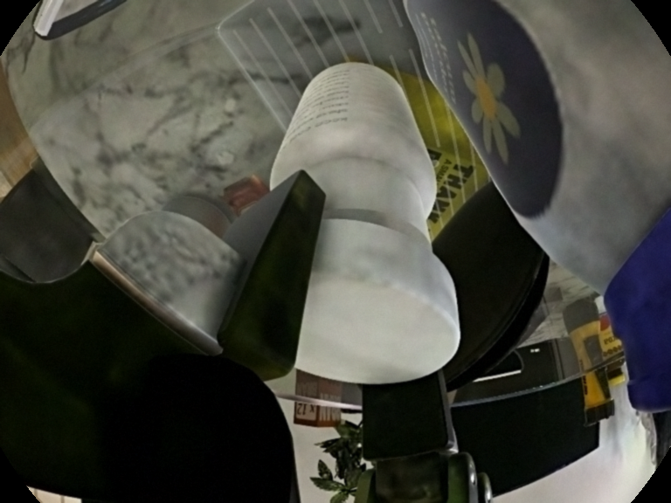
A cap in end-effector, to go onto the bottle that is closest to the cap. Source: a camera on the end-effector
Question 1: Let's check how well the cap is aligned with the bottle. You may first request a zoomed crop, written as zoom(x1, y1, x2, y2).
zoom(220, 130, 520, 430)
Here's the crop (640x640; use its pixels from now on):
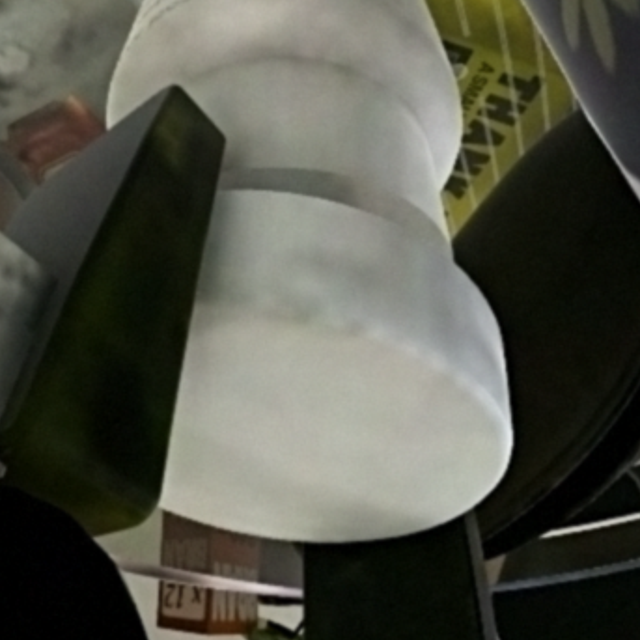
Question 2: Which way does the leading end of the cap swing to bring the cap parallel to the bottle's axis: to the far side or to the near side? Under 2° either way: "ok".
near side
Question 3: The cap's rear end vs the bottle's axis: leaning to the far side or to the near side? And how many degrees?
near side, 10.4°
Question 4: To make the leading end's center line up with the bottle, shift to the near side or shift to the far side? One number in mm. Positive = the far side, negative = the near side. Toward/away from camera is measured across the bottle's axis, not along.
1.9
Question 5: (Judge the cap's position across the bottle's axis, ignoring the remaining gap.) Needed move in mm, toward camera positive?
-1.9 mm
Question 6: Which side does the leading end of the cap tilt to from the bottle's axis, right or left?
right
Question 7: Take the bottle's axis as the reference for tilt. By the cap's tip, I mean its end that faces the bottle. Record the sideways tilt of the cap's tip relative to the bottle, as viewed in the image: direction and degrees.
Right, 7.8°
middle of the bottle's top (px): (282, 289)
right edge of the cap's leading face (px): (492, 393)
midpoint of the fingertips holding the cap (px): (274, 316)
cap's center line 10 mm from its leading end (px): (259, 450)
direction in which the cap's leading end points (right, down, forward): [0.20, -0.69, 0.70]
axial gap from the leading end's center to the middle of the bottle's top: 11.0 mm
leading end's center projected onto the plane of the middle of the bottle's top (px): (279, 280)
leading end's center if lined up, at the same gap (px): (279, 374)
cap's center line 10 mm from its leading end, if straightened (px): (273, 458)
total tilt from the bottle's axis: 13.0°
